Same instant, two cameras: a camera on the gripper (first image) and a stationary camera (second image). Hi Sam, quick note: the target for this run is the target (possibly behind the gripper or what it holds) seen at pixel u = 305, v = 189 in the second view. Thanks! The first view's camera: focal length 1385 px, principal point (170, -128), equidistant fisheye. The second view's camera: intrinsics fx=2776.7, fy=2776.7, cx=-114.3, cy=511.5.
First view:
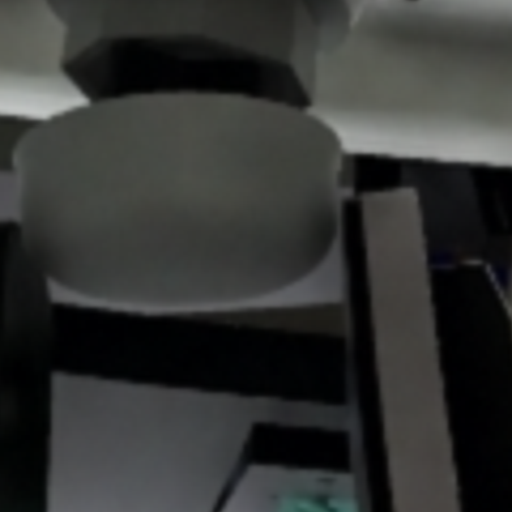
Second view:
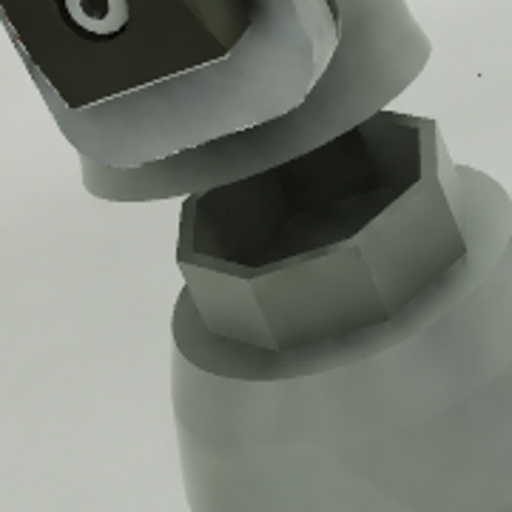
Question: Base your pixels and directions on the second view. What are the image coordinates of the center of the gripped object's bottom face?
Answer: (253, 110)
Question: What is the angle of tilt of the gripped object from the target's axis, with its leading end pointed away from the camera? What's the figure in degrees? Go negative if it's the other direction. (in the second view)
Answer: -9
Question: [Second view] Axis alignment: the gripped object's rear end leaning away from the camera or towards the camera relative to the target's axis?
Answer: away
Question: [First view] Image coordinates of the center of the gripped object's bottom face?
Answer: (178, 162)
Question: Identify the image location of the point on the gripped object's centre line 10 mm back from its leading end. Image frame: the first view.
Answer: (180, 266)
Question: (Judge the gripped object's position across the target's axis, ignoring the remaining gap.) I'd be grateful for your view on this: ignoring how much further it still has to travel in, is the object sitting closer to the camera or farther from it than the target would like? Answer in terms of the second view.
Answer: farther
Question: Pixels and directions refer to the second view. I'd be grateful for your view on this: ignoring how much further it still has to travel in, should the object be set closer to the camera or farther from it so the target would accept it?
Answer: closer
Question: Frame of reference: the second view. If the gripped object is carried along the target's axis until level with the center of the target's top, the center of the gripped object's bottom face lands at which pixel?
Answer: (288, 191)
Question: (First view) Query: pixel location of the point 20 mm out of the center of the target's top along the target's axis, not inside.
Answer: (160, 292)
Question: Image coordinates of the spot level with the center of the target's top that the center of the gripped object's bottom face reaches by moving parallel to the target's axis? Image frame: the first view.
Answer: (188, 80)
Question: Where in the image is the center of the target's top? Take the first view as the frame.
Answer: (187, 87)
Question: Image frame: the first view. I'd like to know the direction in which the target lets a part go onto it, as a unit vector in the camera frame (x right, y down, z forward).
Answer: [0.12, -0.85, 0.52]
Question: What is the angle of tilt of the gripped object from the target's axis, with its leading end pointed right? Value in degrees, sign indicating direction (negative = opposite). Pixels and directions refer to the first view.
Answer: -8
